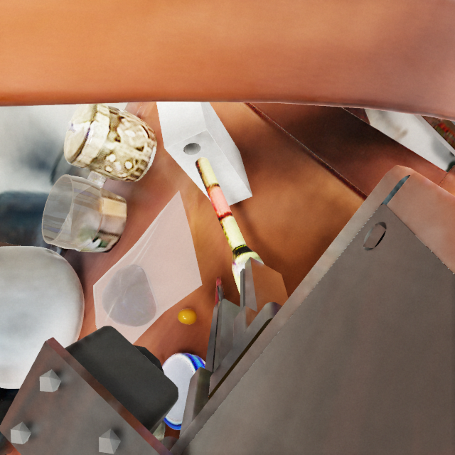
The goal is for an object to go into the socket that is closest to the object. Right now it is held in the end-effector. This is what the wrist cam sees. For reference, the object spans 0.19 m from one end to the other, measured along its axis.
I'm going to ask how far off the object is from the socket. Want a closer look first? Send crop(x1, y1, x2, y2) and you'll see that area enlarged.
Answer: crop(160, 110, 270, 220)
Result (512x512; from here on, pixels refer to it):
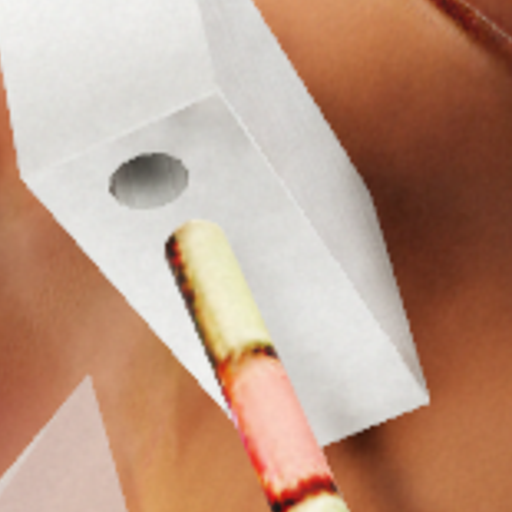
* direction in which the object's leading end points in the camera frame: [-0.35, -0.80, 0.48]
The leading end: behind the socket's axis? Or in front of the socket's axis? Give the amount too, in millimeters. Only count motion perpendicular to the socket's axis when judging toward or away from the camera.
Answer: in front, 5.8 mm
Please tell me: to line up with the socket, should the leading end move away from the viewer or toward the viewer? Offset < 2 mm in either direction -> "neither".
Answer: away
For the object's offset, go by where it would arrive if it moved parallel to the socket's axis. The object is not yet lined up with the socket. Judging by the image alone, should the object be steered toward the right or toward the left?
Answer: Toward the left
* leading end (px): (189, 234)
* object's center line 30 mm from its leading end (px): (282, 448)
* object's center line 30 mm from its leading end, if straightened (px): (240, 458)
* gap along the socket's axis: 13.8 mm
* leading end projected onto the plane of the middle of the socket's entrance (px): (168, 141)
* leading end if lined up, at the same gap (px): (169, 273)
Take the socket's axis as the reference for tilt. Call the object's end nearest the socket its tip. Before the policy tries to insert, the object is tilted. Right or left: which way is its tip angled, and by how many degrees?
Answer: Left, 8 degrees
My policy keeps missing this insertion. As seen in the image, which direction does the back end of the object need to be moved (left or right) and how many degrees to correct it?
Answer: Left, 8 degrees
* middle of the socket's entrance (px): (149, 181)
